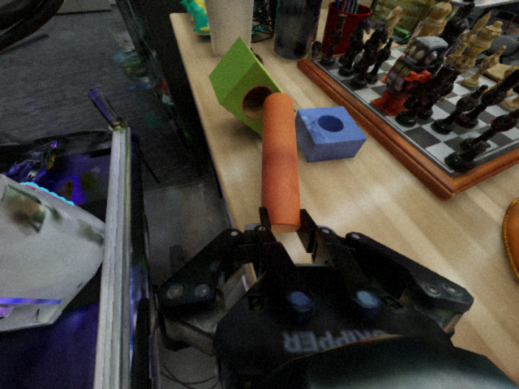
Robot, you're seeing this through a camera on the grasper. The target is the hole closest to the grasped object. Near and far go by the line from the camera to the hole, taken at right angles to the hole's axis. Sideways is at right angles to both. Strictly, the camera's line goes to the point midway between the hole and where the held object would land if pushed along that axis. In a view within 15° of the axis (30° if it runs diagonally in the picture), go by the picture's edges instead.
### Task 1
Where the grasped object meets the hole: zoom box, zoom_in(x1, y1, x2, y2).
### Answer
zoom_in(200, 60, 370, 230)
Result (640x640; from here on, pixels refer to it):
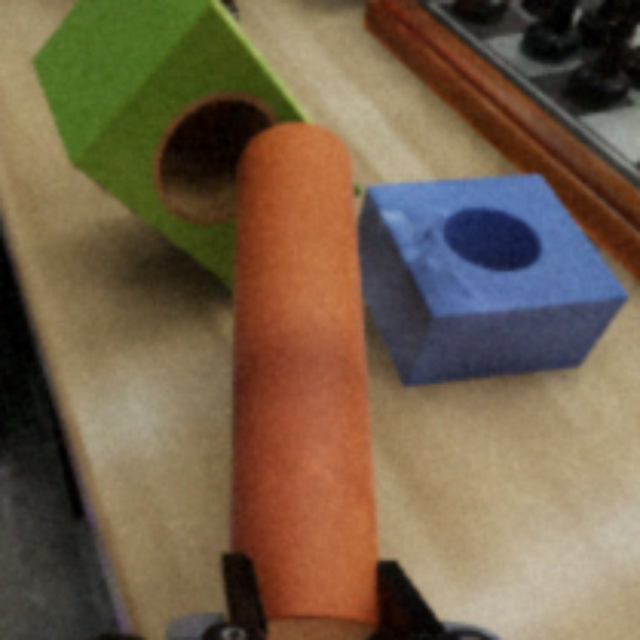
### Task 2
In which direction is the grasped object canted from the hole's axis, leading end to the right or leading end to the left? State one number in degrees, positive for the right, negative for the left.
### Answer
21
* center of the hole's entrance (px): (219, 162)
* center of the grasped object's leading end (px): (293, 172)
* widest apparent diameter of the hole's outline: 129 px
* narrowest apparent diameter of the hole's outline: 106 px
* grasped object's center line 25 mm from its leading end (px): (295, 232)
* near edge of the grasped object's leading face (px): (269, 126)
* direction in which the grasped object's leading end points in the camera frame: [0.02, -0.92, 0.39]
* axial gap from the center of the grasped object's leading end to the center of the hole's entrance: 16.5 mm
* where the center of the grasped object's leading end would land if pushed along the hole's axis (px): (275, 143)
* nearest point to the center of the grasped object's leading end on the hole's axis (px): (236, 192)
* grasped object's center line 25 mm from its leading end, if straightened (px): (324, 220)
